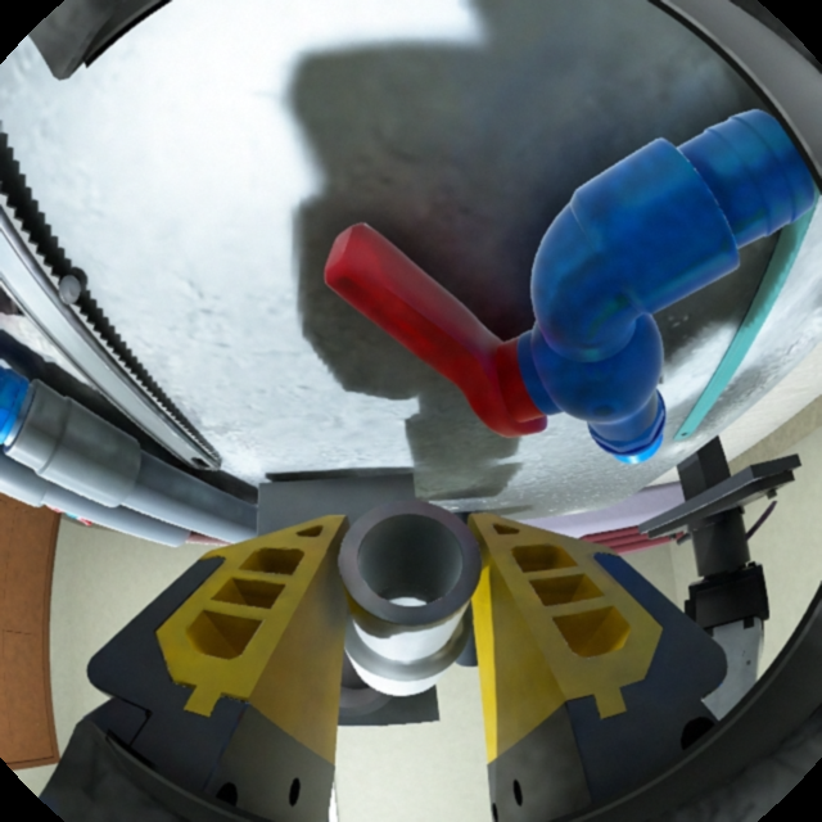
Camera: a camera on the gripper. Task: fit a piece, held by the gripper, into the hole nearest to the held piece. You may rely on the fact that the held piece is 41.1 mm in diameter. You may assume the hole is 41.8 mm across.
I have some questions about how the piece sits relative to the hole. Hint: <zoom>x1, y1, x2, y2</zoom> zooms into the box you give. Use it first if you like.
<zoom>180, 452, 550, 822</zoom>
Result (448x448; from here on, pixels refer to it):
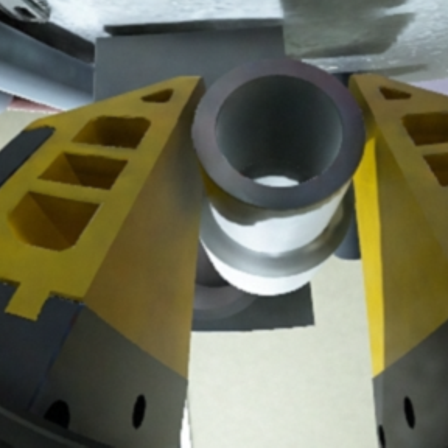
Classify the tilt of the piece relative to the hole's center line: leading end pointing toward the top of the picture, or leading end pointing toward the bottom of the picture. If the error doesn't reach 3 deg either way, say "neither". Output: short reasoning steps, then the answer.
Leading end at (268, 237)
50 mm back along its center line: (273, 191)
If it were straight, that would be at (264, 266)
The difference has a component of 74.0 px toward the top of the picture
At about 4.04 px/mm, that's 74.0 / 4.04 = 18.3 mm
Its rear end leans asin(18.3 / 50) = 21° that way, so its leading end points toward the bottom of the picture
Answer: down
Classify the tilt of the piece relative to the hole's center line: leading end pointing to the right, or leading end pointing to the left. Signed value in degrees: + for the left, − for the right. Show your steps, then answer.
Leading end at (268, 237)
50 mm back along its center line: (273, 191)
If it were straight, that would be at (264, 266)
The difference has a component of 7.9 px to the right
At about 4.34 px/mm, that's 7.9 / 4.34 = 1.8 mm
Its rear end leans asin(1.8 / 50) = 2° that way, so its leading end points to the left
Answer: 2
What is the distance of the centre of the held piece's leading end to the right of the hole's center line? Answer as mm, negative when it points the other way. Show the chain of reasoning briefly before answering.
Leading end at (268, 237), hole at (199, 257)
Gap along the axis ≈ 10.1 mm
Pushed straight in, it lands at (268, 233)
Its miss has a component of 69.5 px to the right
Scale that way ≈ 2.82 px/mm
Offset = 69.5 / 2.82 = 24.6 mm
Answer: 24.6
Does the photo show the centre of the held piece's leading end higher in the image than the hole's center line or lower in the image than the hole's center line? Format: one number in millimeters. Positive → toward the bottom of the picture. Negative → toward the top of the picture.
-10.3
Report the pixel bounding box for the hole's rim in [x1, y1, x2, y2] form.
[142, 202, 257, 309]
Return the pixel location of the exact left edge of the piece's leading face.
(206, 234)
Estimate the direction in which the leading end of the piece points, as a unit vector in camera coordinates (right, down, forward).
[-0.05, 0.76, 0.64]
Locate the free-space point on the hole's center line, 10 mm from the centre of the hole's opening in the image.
(194, 262)
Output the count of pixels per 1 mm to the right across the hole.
2.8
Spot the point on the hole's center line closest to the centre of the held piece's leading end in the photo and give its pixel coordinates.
(194, 262)
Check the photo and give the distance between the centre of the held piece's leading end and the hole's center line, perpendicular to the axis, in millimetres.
26.7
